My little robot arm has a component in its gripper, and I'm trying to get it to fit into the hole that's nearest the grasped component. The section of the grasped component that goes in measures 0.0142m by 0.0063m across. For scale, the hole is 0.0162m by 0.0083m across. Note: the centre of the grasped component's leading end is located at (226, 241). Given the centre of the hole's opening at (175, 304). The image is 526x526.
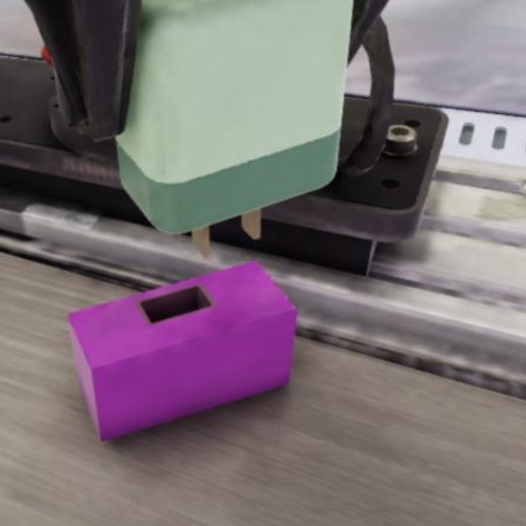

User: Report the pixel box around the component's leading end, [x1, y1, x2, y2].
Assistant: [191, 225, 260, 259]
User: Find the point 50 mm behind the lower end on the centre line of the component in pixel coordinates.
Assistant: (222, 32)
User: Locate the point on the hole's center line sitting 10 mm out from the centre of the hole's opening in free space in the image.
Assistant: (174, 274)
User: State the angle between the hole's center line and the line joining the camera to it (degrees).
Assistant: 47.1 deg
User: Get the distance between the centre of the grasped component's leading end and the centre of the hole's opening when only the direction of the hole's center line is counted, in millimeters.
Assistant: 20.0 mm
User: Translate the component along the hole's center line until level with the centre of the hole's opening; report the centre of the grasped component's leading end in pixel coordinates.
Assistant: (224, 305)
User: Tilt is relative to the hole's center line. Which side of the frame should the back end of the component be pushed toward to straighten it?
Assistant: Right
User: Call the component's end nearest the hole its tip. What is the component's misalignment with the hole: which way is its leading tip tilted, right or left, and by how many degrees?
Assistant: Right, 2.1 degrees
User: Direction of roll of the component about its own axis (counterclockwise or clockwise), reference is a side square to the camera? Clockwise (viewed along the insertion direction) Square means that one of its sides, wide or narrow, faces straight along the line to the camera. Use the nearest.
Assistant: Counterclockwise
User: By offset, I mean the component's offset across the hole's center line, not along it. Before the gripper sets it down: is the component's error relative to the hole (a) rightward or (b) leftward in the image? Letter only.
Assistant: a
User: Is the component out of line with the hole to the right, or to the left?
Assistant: right
